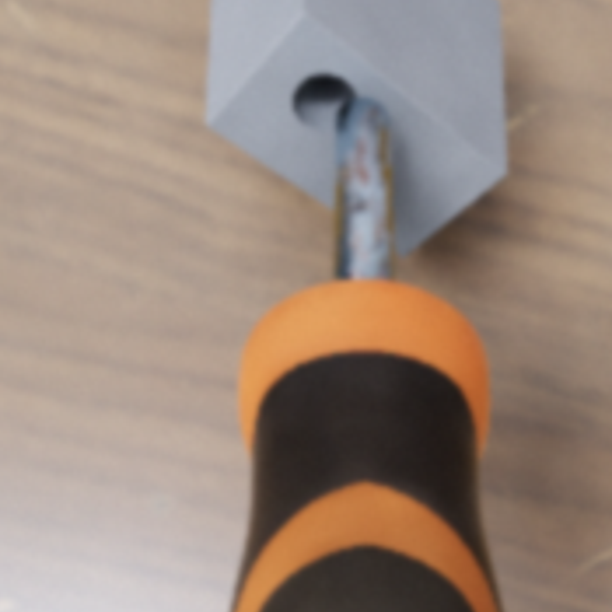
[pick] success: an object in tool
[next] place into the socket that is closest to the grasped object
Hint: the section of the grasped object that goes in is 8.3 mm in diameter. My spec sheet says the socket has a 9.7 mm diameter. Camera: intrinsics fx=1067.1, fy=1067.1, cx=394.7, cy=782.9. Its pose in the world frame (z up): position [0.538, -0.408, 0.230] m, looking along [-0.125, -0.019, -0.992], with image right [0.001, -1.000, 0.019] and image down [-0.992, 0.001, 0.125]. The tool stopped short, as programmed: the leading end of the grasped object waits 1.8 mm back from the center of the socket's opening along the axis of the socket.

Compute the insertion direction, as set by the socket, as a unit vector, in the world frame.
[0.92, 0.00, -0.38]

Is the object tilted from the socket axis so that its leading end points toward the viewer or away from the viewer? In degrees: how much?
8° away

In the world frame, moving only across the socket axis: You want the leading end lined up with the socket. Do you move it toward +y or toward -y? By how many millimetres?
5 mm +y

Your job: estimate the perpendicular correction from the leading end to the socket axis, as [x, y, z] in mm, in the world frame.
[0.6, 5.5, 1.5]

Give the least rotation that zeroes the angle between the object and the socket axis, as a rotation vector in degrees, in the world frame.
[0, -8, -1]

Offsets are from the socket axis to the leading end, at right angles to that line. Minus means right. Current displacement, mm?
-6 mm
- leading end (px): x=363, y=123
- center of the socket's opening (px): x=325, y=104
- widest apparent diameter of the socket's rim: 66 px
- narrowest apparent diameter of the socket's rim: 57 px
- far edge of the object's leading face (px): x=362, y=149
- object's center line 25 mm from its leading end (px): x=364, y=243
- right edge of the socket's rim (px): x=358, y=105
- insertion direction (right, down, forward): [-0.01, -0.97, 0.26]
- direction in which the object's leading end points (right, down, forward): [-0.02, -0.92, 0.40]
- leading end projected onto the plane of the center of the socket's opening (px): x=363, y=113
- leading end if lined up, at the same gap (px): x=325, y=113
